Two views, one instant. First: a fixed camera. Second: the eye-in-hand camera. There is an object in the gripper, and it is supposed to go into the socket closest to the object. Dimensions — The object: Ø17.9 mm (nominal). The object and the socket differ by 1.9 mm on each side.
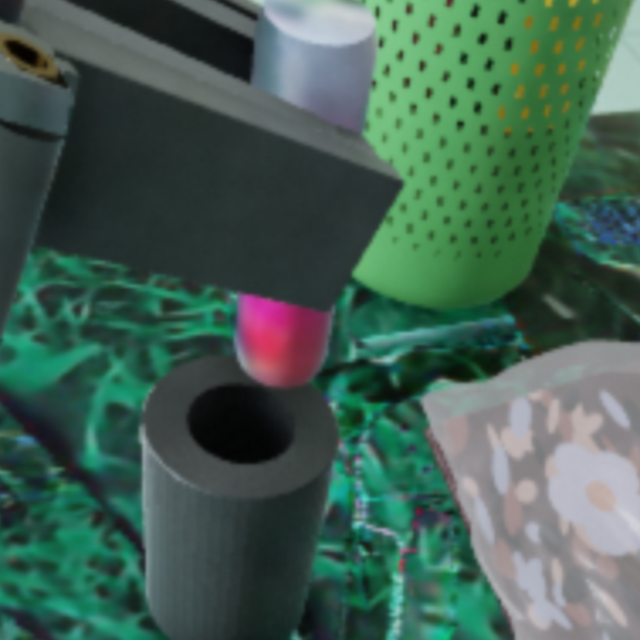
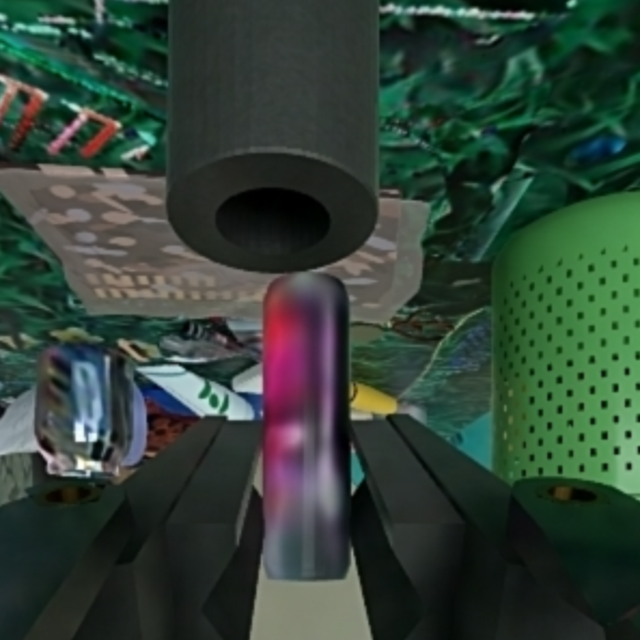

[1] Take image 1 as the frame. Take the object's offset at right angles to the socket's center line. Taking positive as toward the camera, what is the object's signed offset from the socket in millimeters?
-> -9.8 mm

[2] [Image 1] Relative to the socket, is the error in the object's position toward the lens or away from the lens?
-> Away from the lens

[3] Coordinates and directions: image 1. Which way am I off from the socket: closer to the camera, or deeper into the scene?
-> Deeper into the scene.

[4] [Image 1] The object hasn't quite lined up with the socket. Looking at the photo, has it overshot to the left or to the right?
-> It has overshot to the right.

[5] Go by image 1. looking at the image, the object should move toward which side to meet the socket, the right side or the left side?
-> the left side
